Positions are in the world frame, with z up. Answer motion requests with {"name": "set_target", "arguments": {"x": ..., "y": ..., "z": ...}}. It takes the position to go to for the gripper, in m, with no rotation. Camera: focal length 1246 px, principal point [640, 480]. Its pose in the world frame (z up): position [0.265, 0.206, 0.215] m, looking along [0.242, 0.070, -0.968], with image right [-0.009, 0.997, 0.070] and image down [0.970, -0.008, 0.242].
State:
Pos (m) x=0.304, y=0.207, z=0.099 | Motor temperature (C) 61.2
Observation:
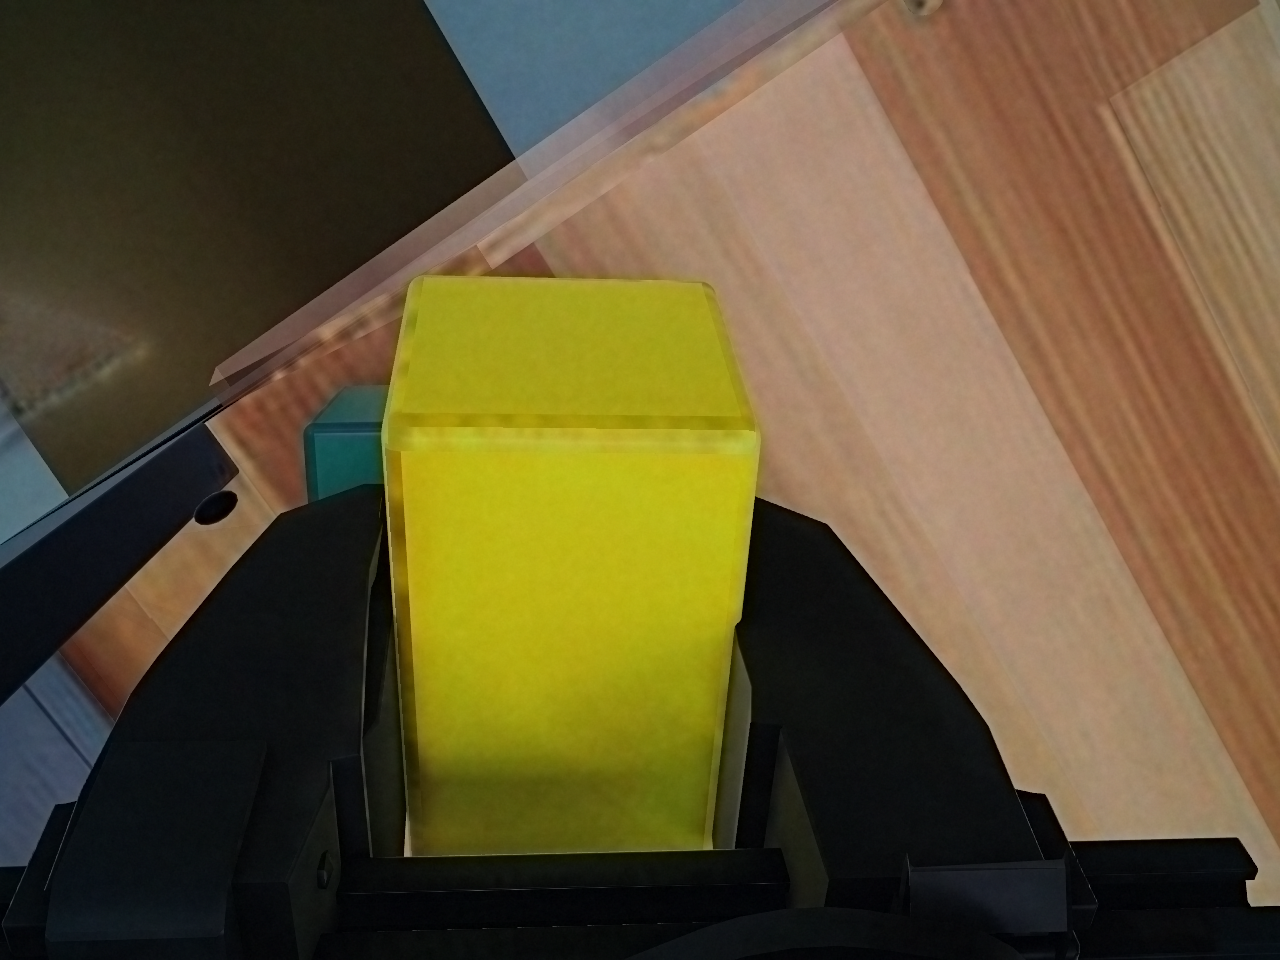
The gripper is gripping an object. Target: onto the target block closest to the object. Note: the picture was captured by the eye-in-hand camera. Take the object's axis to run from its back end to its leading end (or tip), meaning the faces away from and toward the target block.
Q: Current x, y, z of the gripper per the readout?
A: x=0.304, y=0.207, z=0.099
